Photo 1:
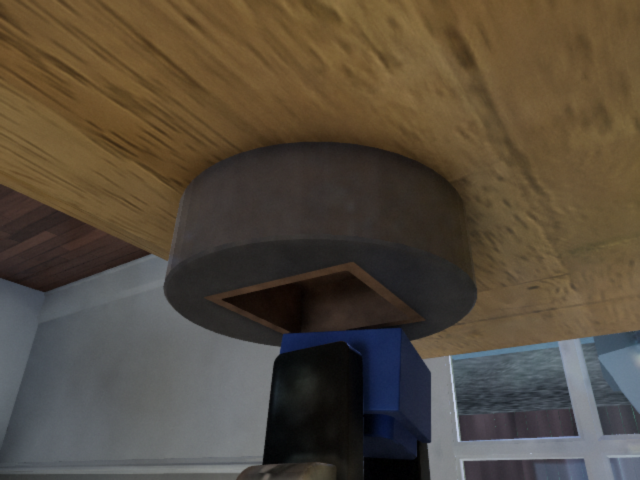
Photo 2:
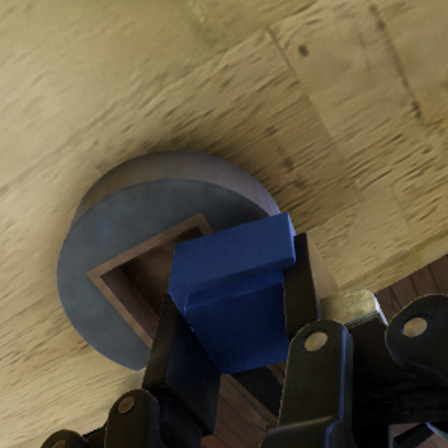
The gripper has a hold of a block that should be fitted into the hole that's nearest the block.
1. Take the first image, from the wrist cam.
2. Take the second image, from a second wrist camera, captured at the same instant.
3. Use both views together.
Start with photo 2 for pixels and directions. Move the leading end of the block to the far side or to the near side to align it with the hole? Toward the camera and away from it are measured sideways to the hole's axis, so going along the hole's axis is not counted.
far side
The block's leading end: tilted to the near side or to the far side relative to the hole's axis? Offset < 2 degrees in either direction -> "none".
near side
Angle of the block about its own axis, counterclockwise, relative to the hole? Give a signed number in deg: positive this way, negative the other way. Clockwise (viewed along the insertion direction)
-8
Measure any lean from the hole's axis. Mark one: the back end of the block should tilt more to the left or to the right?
right
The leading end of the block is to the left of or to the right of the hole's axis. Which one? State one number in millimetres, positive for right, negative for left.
21.2
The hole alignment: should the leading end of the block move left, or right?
left
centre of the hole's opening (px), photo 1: (319, 309)
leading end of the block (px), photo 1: (359, 353)
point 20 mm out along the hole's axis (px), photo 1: (317, 395)
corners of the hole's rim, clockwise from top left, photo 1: (220, 299), (347, 270), (411, 318), (300, 336)
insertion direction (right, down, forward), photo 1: [0.02, -0.88, 0.47]
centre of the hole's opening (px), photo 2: (177, 292)
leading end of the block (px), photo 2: (249, 271)
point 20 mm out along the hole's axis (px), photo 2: (176, 337)
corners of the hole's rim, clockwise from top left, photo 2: (99, 275), (197, 224), (252, 307), (160, 349)
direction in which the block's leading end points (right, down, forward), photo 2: [-0.04, -0.57, 0.82]
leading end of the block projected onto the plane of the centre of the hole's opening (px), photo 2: (247, 261)
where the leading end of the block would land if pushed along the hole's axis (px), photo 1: (359, 335)
